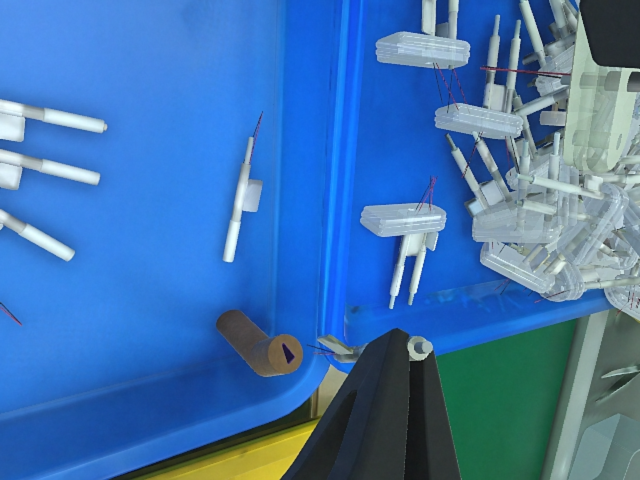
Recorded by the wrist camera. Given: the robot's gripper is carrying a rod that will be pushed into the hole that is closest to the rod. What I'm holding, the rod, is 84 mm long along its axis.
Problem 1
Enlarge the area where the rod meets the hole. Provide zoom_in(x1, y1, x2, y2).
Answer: zoom_in(230, 280, 380, 430)
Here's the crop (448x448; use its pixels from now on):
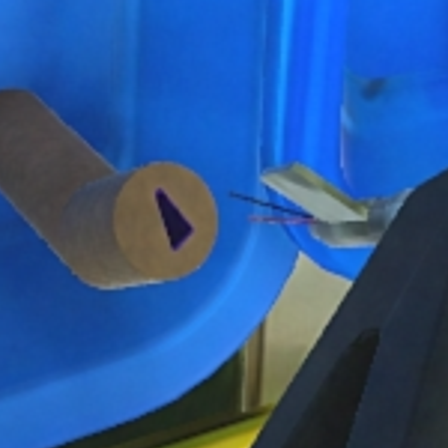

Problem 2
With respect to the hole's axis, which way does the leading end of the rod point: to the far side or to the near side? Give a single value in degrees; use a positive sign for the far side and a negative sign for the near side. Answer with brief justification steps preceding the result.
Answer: If it were straight, the rod would be seen about 28° from end-on
It's seen about 15° from end-on
Its rear end leans 28 - 15 = 13° to the near side, so its leading end points to the far side
So: 13

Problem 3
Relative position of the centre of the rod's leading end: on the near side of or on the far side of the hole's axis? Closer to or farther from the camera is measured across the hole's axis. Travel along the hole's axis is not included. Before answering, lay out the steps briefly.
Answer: Leading end at [238, 206], hole at [167, 219]
Gap along the axis ≈ 26.7 mm
Pushed straight in, it lands at [148, 227]
Its miss has a component of 19.4 px to the near side
Scale that way ≈ 6.63 px/mm
Offset = 19.4 / 6.63 = 2.9 mm
So: Near side

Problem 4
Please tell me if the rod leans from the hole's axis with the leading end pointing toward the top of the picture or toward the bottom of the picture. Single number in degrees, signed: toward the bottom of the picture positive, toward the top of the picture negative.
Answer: -1
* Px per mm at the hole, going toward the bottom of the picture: 7.4
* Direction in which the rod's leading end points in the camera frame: [-0.28, 0.26, 0.92]
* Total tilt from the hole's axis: 13°
